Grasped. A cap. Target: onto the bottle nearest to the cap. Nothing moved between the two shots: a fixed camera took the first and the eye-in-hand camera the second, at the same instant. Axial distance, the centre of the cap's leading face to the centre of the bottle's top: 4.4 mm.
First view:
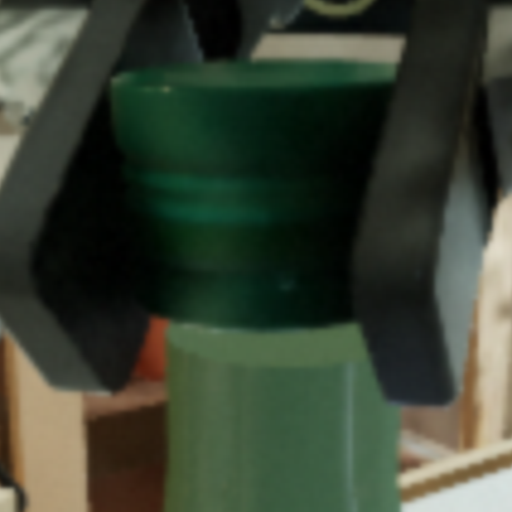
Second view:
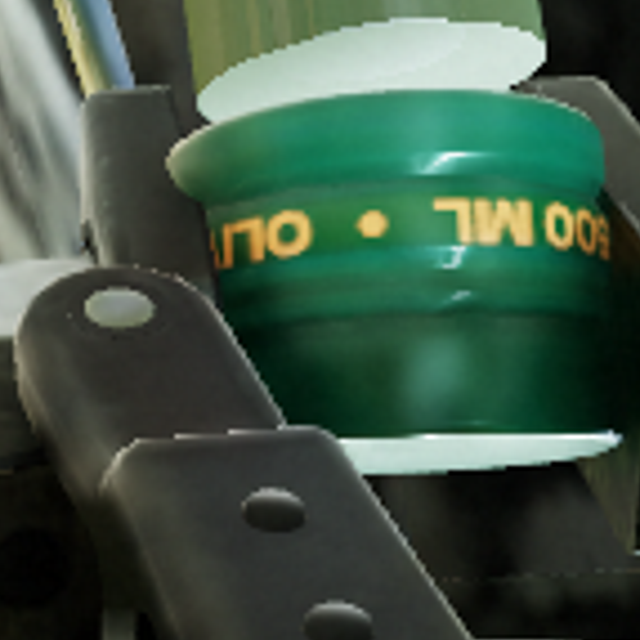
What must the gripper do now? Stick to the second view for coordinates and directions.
Swing the cap's rear end 4.2 degrees right, pivoting on its leading end. Then guide it straight on.
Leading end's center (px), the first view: [286, 290]
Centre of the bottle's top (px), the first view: [287, 329]
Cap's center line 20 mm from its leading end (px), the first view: [274, 102]
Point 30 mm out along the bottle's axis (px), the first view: [291, 45]
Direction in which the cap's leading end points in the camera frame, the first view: [0.00, 0.95, 0.30]
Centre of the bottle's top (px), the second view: [369, 81]
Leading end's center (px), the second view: [377, 139]
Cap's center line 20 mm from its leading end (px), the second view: [396, 412]
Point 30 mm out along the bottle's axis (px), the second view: [430, 488]
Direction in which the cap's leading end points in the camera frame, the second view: [-0.02, -0.98, 0.20]
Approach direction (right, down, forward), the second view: [-0.09, -0.97, 0.24]
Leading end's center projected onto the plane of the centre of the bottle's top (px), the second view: [368, 82]
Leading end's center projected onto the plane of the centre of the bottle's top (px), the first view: [286, 330]
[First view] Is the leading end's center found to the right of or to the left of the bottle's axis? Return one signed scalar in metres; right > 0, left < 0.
-0.0001
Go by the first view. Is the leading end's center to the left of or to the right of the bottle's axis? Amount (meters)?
Left, 0.0001 m
